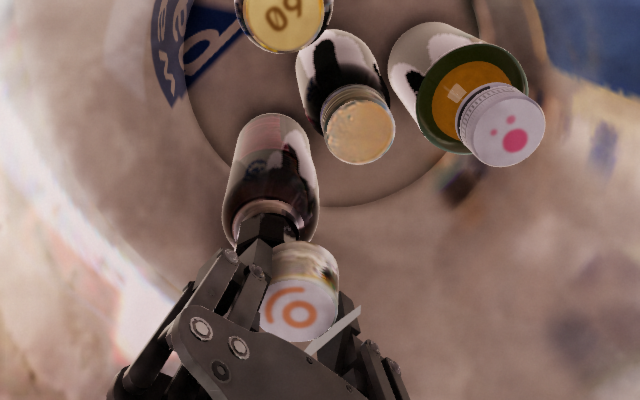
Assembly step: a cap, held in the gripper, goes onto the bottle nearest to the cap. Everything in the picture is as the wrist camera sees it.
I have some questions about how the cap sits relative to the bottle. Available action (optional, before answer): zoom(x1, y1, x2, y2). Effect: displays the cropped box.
zoom(170, 110, 420, 360)
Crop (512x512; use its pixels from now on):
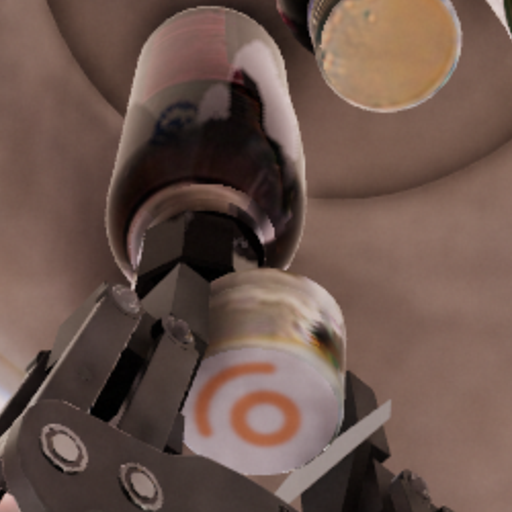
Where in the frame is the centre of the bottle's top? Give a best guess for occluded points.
(192, 310)
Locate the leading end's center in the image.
(262, 338)
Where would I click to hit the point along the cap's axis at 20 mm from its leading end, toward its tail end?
(257, 408)
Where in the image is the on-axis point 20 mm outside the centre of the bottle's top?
(187, 375)
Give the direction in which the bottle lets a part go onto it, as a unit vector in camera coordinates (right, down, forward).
[-0.06, -0.48, 0.88]
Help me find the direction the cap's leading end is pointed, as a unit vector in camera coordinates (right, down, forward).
[0.00, -0.46, 0.89]
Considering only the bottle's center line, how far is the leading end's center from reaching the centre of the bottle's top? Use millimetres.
12.5 mm
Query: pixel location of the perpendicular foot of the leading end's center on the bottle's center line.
(189, 349)
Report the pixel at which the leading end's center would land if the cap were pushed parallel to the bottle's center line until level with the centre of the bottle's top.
(261, 299)
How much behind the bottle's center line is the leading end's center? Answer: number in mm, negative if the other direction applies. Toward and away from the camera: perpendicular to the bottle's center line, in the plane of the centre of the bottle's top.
-3.0
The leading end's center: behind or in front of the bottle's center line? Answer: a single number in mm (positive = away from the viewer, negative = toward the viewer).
-3.0
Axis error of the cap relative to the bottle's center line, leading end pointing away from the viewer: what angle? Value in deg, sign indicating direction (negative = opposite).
1
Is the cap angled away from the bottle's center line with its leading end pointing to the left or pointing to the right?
Right
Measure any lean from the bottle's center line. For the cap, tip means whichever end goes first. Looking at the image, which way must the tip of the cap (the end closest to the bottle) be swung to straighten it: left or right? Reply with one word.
left
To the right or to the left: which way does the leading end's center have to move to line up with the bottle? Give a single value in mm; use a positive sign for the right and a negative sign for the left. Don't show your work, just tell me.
-13.7
